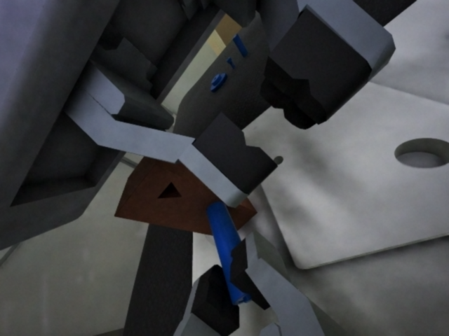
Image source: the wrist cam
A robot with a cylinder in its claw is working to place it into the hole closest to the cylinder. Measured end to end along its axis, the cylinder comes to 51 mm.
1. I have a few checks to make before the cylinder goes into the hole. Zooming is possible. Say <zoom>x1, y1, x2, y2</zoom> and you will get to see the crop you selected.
<zoom>150, 170, 250, 270</zoom>
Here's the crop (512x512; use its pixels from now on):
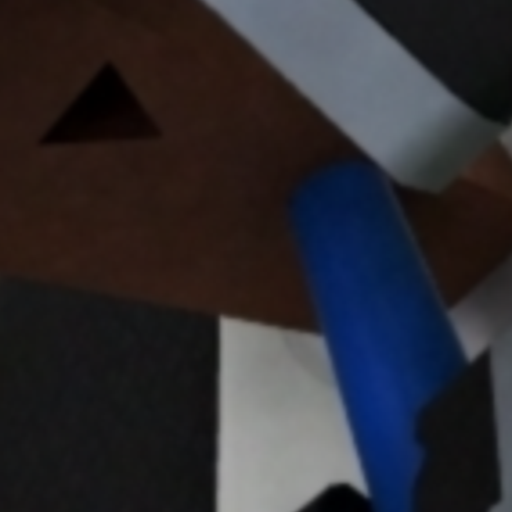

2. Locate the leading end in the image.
[338, 195]

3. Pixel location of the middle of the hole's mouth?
[340, 201]

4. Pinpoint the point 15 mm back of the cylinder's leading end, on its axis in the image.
[372, 288]

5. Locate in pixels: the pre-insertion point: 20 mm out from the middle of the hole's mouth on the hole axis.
[388, 326]

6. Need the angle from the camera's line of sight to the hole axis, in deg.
53

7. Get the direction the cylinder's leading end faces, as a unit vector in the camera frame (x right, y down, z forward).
[-0.33, -0.53, 0.78]

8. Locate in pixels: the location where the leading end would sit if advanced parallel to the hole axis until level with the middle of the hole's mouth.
[334, 186]

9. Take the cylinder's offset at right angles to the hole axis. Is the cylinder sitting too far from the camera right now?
No

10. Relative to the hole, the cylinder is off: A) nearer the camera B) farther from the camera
A
